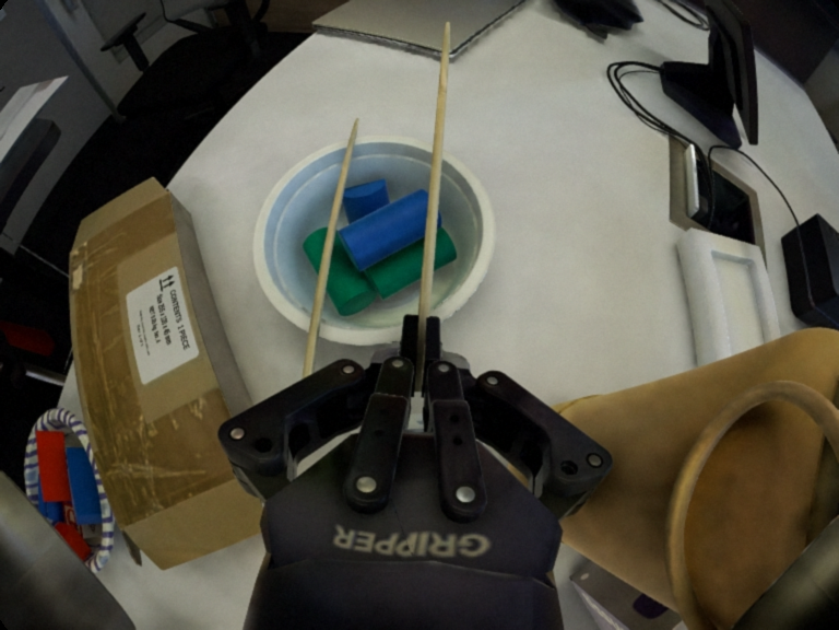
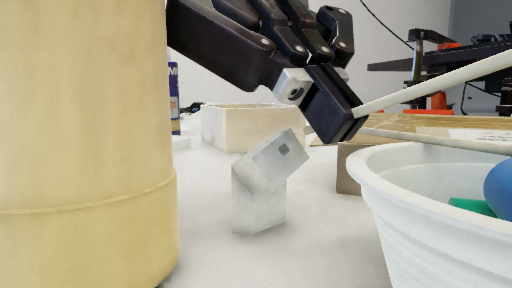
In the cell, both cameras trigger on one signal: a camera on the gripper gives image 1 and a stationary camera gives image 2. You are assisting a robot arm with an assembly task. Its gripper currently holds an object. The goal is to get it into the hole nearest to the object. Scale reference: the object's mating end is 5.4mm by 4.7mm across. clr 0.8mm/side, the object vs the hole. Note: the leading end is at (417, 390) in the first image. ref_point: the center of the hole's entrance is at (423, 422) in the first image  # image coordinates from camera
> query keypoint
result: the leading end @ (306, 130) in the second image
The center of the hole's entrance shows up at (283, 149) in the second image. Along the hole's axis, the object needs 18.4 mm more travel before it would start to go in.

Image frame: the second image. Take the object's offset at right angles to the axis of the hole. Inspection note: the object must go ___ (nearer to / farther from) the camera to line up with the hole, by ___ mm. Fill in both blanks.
Nearer to, 5.8 mm

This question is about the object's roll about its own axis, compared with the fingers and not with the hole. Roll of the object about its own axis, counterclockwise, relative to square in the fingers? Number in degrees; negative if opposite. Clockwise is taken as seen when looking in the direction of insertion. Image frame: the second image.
12

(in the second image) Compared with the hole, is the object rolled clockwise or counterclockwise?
clockwise

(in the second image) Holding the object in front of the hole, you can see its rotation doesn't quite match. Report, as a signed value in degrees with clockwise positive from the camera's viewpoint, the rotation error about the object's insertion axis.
+12 degrees
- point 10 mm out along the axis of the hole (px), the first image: (425, 404)
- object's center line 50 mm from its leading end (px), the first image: (426, 288)
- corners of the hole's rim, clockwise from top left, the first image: (415, 420), (427, 420), (432, 423), (420, 424)
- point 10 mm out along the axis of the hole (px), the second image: (293, 146)
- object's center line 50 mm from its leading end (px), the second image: (379, 104)
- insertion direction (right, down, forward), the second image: [-0.49, 0.21, 0.85]
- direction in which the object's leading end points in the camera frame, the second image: [-0.49, 0.19, 0.85]
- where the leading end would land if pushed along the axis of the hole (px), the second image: (287, 137)
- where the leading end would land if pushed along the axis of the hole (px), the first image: (414, 425)
